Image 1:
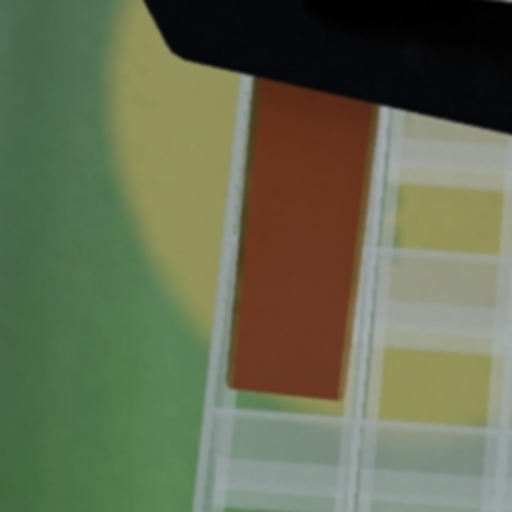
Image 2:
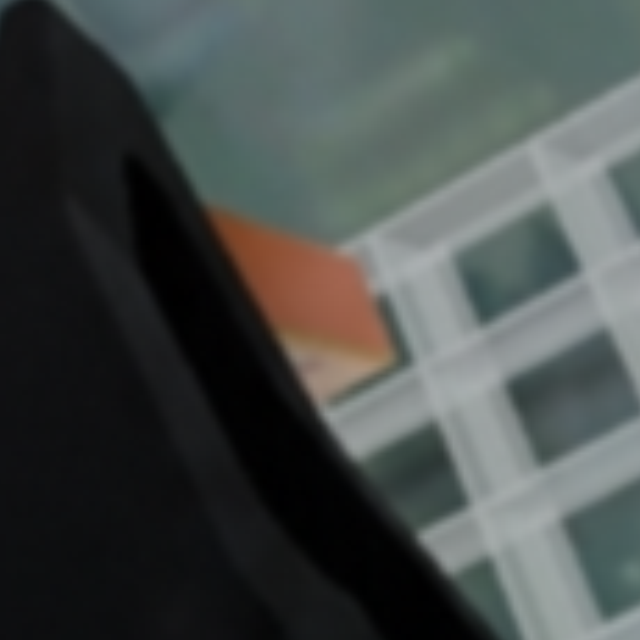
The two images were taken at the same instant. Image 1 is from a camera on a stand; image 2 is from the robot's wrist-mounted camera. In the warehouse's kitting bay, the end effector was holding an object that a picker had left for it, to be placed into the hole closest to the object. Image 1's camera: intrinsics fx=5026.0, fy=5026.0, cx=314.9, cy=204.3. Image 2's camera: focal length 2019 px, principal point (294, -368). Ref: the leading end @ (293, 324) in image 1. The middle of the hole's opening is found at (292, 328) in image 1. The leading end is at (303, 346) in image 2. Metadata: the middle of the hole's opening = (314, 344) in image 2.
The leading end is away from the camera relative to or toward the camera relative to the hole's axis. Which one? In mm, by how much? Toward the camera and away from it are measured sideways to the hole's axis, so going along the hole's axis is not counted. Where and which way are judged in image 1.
toward, 0.6 mm
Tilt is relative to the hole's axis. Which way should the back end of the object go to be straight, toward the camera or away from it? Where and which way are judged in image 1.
Toward the camera, by 4°.
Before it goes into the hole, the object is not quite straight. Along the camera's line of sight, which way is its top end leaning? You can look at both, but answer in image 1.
Away from the camera
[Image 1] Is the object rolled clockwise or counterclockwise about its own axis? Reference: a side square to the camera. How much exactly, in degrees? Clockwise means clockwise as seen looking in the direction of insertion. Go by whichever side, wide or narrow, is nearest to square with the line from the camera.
0 degrees
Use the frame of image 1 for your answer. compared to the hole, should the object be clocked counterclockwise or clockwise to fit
counterclockwise
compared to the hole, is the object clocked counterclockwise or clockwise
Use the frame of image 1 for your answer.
clockwise
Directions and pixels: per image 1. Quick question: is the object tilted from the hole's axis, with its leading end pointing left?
yes
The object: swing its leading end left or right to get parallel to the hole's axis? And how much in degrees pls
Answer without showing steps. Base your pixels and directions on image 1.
right, 3 degrees
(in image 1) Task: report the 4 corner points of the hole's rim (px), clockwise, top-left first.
(231, 244), (366, 252), (354, 414), (216, 405)
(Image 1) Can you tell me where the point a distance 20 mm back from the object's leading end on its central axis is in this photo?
(306, 194)
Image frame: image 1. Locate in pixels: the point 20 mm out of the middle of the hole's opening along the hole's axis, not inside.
(294, 211)
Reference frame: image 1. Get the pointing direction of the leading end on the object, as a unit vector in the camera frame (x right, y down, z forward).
[-0.07, 0.62, 0.79]
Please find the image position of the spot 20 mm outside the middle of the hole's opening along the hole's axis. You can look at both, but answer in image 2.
(215, 323)
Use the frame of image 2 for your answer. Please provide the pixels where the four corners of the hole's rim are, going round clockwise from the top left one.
(220, 326), (364, 241), (414, 363), (263, 449)
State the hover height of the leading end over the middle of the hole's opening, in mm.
1.5 mm
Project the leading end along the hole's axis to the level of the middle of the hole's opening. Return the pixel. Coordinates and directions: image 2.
(310, 348)
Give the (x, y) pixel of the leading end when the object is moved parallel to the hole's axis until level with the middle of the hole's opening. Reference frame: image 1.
(292, 333)
